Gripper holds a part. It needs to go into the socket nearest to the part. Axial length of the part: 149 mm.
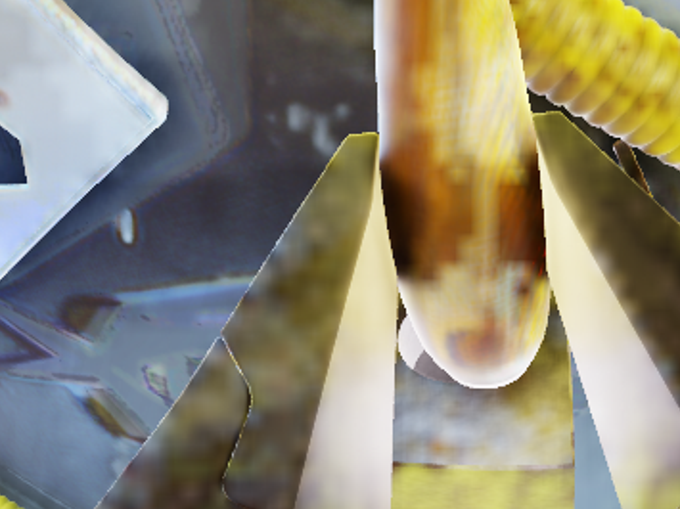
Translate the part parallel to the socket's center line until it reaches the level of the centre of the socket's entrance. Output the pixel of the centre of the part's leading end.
(492, 369)
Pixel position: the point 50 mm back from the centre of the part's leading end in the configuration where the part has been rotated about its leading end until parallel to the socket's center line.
(446, 90)
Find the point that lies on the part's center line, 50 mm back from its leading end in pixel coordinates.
(444, 73)
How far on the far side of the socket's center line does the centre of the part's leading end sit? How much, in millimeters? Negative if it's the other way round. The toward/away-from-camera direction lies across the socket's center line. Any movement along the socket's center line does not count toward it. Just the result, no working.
-8.9
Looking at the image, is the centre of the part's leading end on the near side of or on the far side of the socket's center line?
near side
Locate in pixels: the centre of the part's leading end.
(491, 363)
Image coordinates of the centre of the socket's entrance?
(464, 331)
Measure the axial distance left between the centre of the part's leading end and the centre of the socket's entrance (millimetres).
1.8 mm
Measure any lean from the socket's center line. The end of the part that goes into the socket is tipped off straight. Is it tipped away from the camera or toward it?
toward
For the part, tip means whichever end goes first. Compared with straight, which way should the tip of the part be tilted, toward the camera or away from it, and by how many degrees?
Away from the camera, 5°
